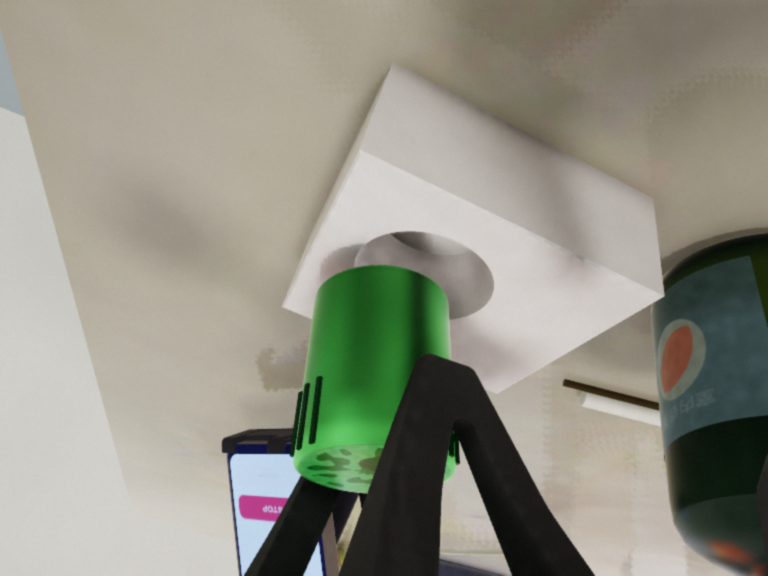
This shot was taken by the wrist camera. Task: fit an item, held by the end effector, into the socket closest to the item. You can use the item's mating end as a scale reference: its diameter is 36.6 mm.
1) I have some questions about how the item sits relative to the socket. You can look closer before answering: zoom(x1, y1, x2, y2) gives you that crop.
zoom(210, 220, 560, 570)
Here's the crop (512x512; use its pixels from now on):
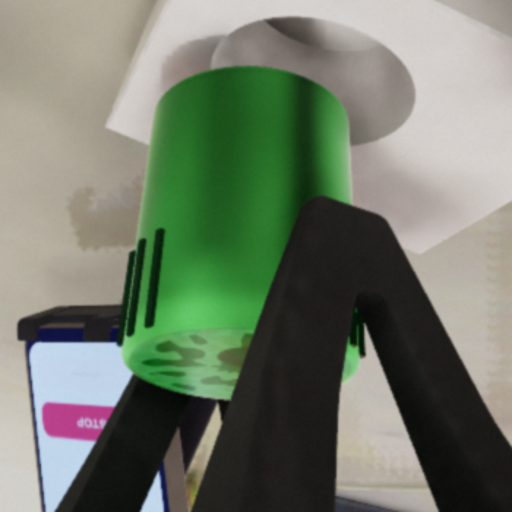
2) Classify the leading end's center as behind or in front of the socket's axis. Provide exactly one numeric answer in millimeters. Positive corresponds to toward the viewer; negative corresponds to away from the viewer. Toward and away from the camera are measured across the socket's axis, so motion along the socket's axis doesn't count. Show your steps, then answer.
Leading end at [250, 126], socket at [310, 88]
Gap along the axis ≈ 10.7 mm
Pushed straight in, it lands at [262, 81]
Its miss has a component of 5.3 px away from the viewer
Scale that way ≈ 3.08 px/mm
Offset = 5.3 / 3.08 = 1.7 mm
=> -1.7
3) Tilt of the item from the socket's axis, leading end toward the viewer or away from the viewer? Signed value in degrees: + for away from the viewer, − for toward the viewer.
2
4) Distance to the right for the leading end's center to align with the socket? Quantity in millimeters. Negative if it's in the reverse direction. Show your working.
Leading end at [250, 126], socket at [310, 88]
Gap along the axis ≈ 10.7 mm
Pushed straight in, it lands at [262, 81]
Its miss has a component of 48.2 px to the left
Scale that way ≈ 5.13 px/mm
Offset = 48.2 / 5.13 = 9.4 mm
=> 9.4
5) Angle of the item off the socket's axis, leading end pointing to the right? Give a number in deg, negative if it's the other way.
-10
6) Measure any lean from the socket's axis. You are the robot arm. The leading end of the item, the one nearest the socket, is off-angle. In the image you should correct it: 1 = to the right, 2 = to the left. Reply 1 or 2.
1
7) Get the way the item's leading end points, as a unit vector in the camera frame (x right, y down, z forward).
[0.03, -0.80, 0.60]
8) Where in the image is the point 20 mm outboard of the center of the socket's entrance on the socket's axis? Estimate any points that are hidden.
[291, 175]
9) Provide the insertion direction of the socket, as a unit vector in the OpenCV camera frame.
[0.21, -0.79, 0.58]
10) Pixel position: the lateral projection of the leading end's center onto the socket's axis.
[301, 133]
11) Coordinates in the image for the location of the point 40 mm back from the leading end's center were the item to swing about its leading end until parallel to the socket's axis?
[195, 330]
